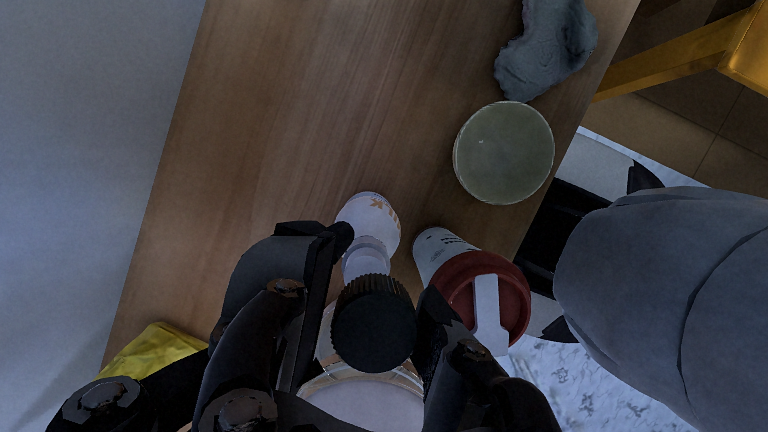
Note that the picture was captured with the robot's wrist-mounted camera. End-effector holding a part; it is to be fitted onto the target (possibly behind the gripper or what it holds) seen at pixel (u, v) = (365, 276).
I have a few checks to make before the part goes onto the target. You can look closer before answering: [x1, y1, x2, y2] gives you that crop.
[290, 200, 460, 370]
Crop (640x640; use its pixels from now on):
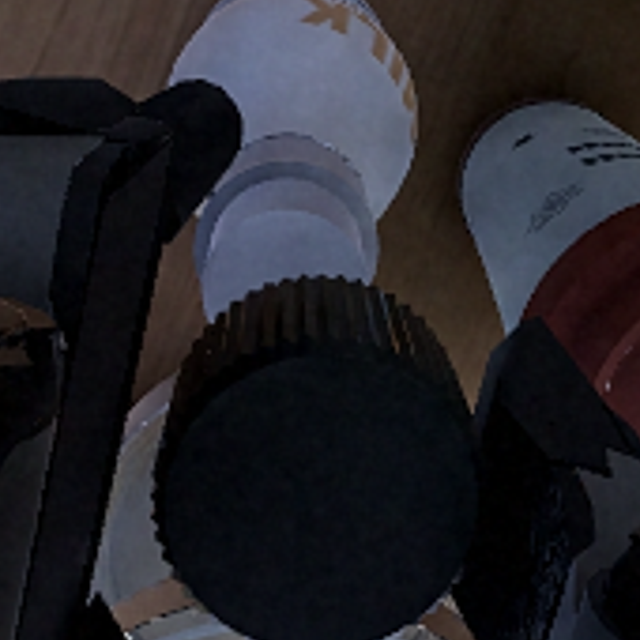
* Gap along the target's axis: 51.4 mm
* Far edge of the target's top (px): (285,367)
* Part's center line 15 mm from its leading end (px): (320,481)
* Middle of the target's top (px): (285,289)
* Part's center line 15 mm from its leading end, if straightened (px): (319,491)
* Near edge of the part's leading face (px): (317,272)
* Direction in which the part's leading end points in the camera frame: [-0.06, -0.11, 0.99]
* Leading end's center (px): (316,413)
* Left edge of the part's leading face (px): (171,416)
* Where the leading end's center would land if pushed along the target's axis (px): (311,251)

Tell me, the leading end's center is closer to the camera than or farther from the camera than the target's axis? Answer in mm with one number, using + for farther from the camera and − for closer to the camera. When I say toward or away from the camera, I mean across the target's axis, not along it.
-6.2

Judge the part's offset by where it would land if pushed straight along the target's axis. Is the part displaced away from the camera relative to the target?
No

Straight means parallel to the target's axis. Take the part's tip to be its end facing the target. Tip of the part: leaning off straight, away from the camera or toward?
Away

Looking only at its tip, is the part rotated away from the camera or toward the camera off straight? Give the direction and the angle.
Away from the camera, 3.5°
